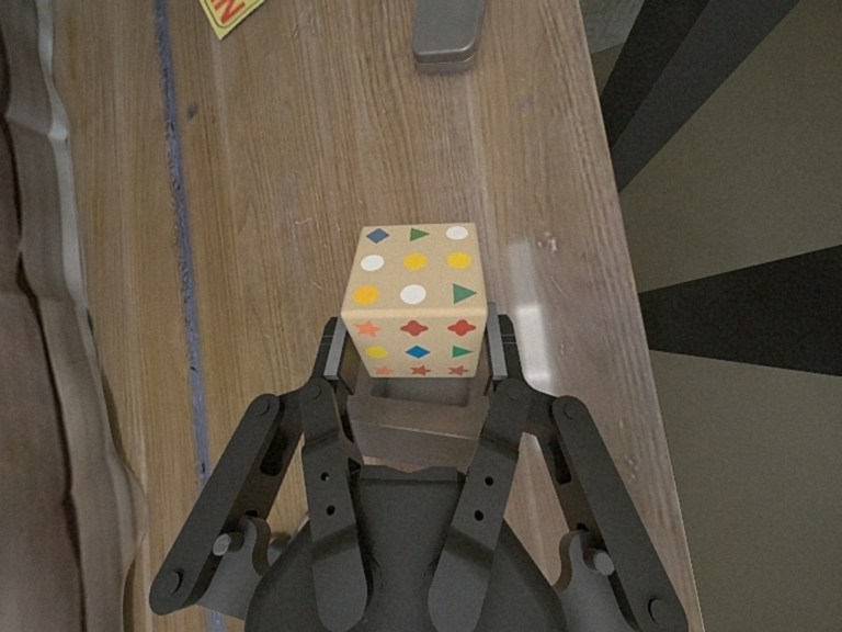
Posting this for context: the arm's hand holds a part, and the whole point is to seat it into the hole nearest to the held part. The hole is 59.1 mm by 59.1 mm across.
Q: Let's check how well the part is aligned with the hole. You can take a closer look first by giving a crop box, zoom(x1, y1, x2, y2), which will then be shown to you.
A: zoom(200, 120, 500, 420)
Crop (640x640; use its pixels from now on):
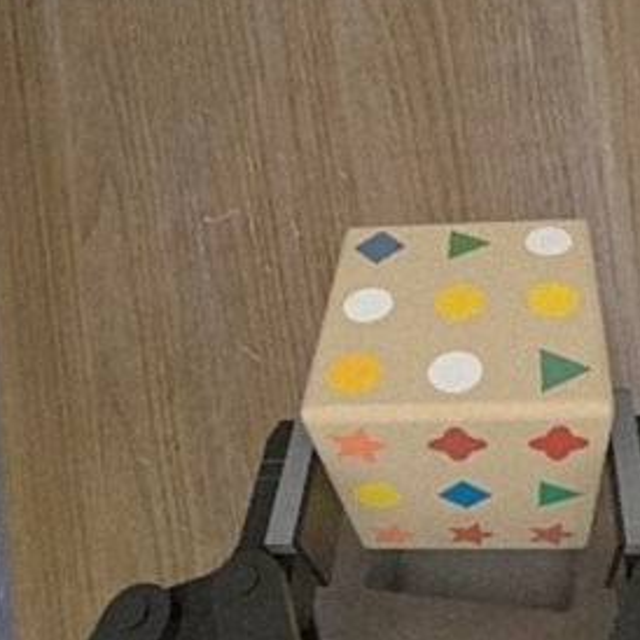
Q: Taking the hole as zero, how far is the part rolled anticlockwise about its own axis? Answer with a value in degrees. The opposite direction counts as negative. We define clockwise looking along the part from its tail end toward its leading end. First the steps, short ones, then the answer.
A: Across its leading end, its midline runs from [377, 457] to [578, 455]
Matched to the hole, that would run from [380, 444] to [577, 470]
So it's rolled about 10° anticlockwise
=> 10
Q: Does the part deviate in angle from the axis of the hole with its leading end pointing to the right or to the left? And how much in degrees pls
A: 0 deg
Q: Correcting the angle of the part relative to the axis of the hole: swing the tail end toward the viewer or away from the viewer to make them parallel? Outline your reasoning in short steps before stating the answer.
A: If it were straight, the part would be seen about 54° from end-on
It's seen about 34° from end-on
Its tail end leans 54 - 34 = 20° toward the viewer, so its leading end points away from the viewer
=> away
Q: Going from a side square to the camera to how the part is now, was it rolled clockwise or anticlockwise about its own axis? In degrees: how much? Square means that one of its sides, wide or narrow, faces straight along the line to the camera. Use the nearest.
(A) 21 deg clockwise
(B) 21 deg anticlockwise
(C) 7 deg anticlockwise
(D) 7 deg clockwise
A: D
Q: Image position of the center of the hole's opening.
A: [484, 526]
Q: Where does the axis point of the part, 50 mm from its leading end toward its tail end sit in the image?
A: [462, 329]
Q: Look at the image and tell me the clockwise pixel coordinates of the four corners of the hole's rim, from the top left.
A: [421, 463], [587, 474], [571, 613], [360, 588]
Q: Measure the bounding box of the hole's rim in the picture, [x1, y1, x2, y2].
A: [360, 463, 587, 613]
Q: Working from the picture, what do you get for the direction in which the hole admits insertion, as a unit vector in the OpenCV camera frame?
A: [0.09, 0.84, 0.53]
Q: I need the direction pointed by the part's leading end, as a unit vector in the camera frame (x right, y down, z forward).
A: [0.07, 0.60, 0.80]
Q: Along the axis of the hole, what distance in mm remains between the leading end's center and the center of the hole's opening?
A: 28.7 mm
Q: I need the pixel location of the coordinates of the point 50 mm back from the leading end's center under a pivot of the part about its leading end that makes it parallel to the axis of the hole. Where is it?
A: [458, 286]
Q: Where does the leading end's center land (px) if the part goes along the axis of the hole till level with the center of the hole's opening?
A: [484, 532]
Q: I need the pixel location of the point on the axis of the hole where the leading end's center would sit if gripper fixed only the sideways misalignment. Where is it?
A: [476, 450]
